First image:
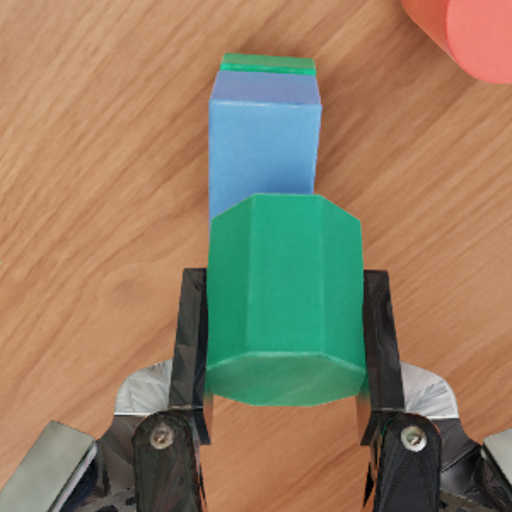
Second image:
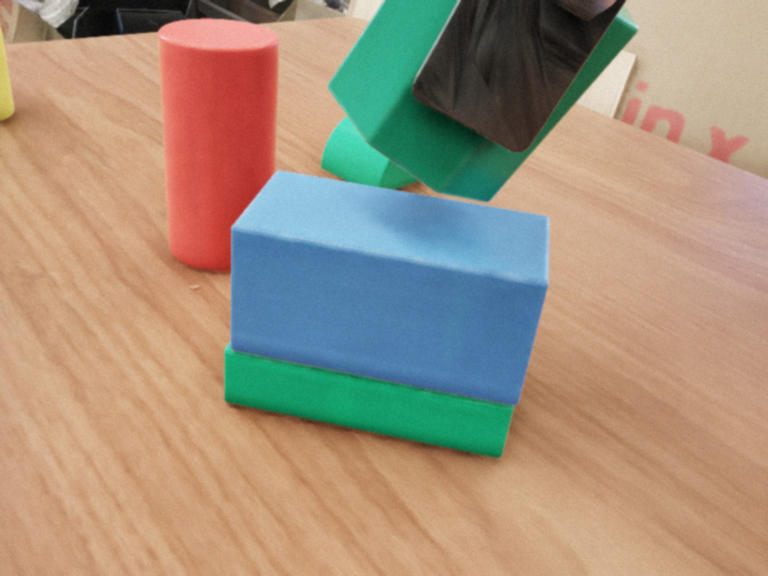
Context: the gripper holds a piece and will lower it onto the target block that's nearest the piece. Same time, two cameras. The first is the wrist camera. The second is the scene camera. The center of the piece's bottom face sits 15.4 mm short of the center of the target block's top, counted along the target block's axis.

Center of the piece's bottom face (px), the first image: (285, 234)
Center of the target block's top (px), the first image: (260, 207)
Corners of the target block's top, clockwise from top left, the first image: (207, 98), (323, 105), (303, 297), (208, 292)
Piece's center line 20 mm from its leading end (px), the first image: (285, 303)
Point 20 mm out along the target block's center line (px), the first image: (258, 242)
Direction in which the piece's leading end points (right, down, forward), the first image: [0.00, -0.89, 0.46]
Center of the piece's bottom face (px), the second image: (413, 133)
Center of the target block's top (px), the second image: (399, 219)
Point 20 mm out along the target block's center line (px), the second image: (410, 122)
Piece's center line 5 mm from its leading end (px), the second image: (428, 113)
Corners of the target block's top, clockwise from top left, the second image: (276, 167), (551, 214), (550, 283), (227, 225)
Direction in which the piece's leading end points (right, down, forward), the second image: [-0.56, 0.67, 0.49]
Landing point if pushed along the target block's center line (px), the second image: (404, 205)
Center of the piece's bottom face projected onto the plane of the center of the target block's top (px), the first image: (284, 208)

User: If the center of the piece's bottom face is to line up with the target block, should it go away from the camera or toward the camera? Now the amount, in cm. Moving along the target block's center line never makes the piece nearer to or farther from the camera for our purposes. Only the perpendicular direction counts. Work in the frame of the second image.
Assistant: Toward, 0.7 cm

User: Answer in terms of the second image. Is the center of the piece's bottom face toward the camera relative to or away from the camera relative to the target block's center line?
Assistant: Away

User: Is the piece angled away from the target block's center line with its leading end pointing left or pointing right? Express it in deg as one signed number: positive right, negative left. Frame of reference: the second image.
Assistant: -29

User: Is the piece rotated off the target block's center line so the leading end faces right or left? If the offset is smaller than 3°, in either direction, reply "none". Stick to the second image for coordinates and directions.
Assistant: Left
